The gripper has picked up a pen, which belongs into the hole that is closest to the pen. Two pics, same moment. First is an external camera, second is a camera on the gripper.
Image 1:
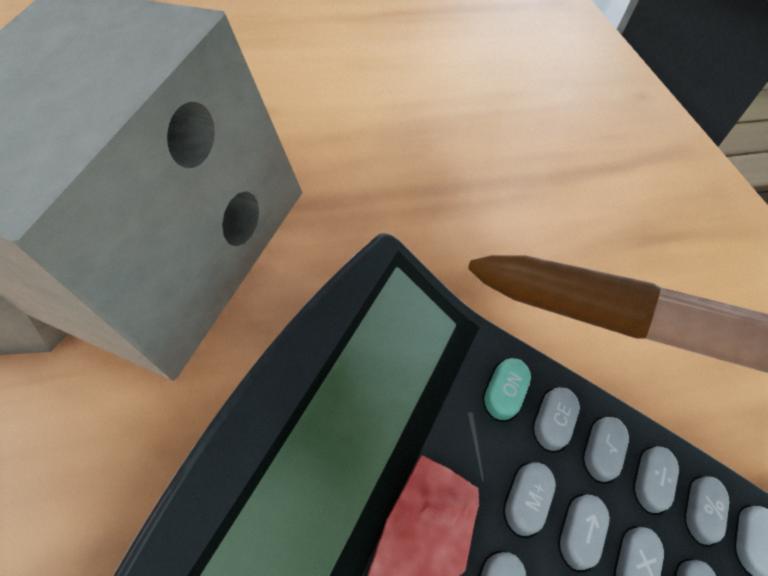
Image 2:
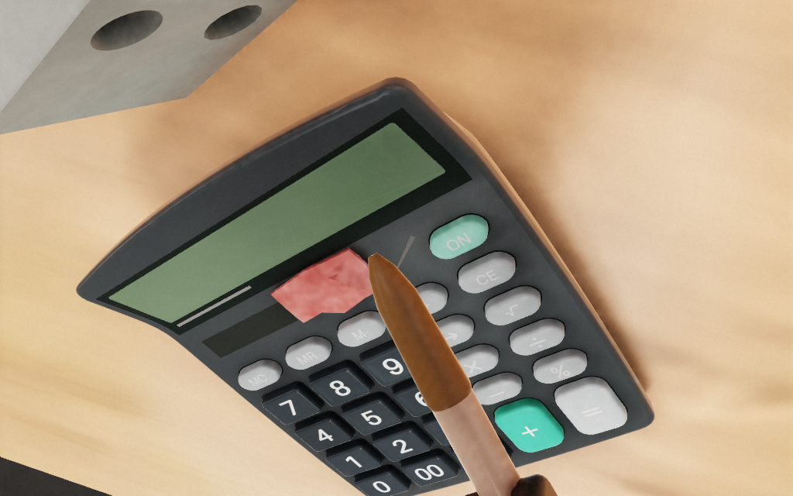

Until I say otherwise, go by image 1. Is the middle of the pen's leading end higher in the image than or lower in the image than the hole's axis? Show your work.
Leading end at (470, 264), hole at (241, 219)
Gap along the axis ≈ 54.7 mm
Pushed straight in, it lands at (249, 201)
Its miss has a component of 19.1 px toward the top of the picture
Scale that way ≈ 4.32 px/mm
Offset = 19.1 / 4.32 = 4.4 mm
So: Higher
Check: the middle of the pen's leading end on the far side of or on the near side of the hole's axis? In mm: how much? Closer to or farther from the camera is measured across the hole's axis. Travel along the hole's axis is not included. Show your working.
Image 1: leading end at (470, 264), hole at (241, 219)
Image 2: leading end at (372, 255), hole at (233, 22)
Let g be the gap along the axis, d the offset away from image 1's camera, and s the offset downward in image 1
s ≈ -4.4 mm
In image 1 it looks 44.6 mm out along the axis: 0.8 g + 0.6 d + 0.01 s = 44.6
In image 2 it looks 2.6 mm across the axis (right is positive): 0.94 d - 0.33 s = 2.6
Solving: g = 54.9 mm, d = 1.2 mm
So: Far side, 1.2 mm
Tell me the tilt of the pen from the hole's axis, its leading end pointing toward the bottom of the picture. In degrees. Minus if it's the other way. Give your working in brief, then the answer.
Leading end at (470, 264)
30 mm back along its center line: (627, 306)
If it were straight, that would be at (626, 309)
The difference has a component of 3.2 px toward the top of the picture
At about 5.59 px/mm, that's 3.2 / 5.59 = 0.6 mm
Its tail end leans asin(0.6 / 30) = 1° that way, so its leading end points toward the bottom of the picture
So: +1
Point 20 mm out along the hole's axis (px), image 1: (314, 241)
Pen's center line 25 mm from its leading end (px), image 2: (430, 360)
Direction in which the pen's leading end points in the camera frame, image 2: [-0.48, -0.88, -0.07]
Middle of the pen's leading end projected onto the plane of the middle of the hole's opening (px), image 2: (241, 11)
